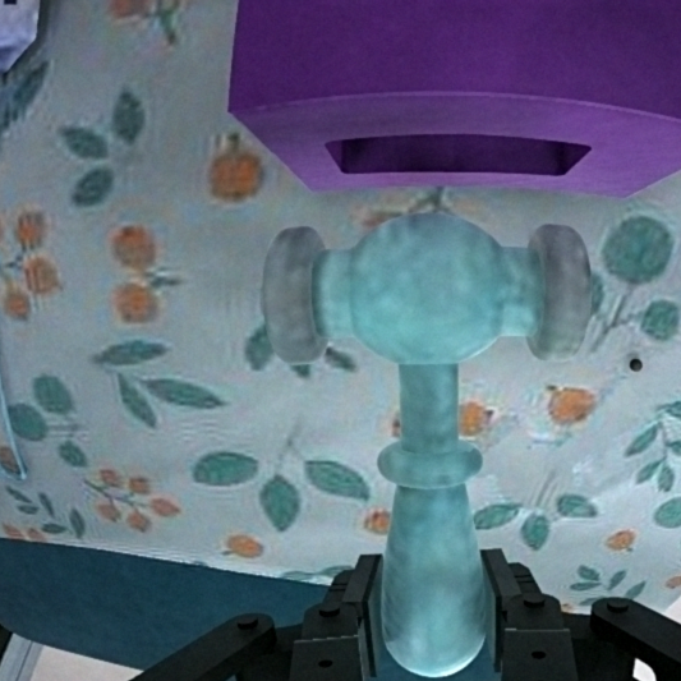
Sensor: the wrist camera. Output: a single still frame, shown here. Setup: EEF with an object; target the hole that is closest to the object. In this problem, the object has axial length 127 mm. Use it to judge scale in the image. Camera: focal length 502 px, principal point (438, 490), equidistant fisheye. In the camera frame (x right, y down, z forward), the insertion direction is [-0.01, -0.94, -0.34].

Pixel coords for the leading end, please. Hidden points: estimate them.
(426, 214)
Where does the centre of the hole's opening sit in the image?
(457, 155)
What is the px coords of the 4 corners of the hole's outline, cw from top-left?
(320, 139), (597, 144), (561, 177), (343, 176)
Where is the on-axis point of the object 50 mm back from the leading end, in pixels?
(428, 417)
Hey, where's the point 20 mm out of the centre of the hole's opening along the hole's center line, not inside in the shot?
(457, 217)
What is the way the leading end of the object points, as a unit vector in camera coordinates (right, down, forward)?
[-0.01, -0.94, -0.34]
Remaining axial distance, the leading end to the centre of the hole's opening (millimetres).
24.6 mm
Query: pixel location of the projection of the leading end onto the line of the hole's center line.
(458, 232)
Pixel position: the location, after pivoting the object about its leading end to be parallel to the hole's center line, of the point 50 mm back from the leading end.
(428, 417)
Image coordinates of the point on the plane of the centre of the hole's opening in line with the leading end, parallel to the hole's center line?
(425, 121)
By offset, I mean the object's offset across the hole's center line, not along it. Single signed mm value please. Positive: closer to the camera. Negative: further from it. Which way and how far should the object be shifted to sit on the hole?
-28.2
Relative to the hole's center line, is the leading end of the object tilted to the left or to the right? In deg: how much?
0°
